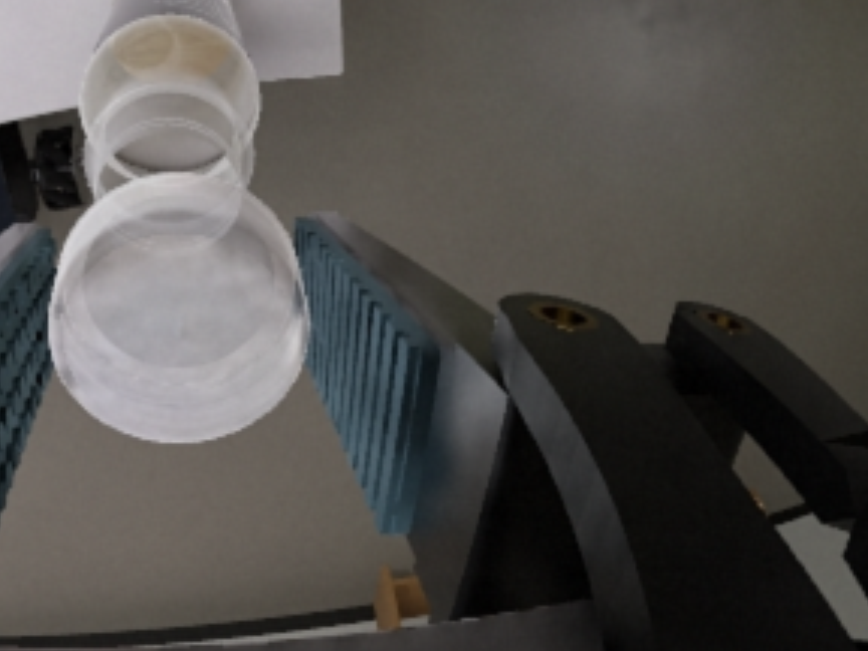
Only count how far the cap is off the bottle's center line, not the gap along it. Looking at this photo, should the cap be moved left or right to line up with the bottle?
It should be moved left.
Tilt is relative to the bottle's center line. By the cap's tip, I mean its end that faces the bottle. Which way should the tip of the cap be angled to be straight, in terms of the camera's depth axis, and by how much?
Toward the camera, 12.0°
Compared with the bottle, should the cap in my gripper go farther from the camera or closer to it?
It should go farther from the camera.
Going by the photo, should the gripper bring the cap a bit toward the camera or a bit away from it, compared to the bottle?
A bit away from the camera, 1.6 mm.
